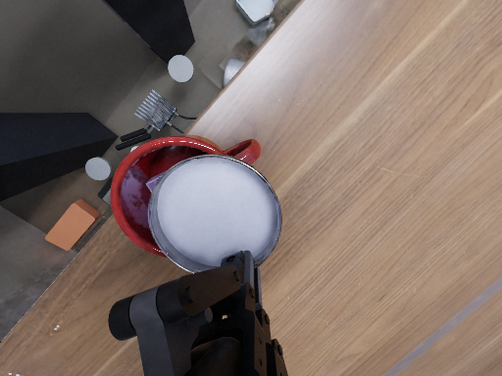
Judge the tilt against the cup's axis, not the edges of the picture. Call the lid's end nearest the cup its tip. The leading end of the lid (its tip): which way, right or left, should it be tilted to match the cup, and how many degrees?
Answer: Left, 10°
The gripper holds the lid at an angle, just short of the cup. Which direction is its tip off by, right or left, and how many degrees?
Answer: Right, 10 degrees
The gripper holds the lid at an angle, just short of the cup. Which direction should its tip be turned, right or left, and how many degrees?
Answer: Left, 10 degrees
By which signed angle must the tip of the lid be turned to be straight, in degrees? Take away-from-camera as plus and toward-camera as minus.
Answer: +3°
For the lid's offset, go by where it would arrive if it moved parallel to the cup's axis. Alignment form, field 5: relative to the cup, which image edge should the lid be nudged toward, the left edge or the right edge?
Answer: Left edge
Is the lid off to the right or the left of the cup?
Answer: It's off to the right.
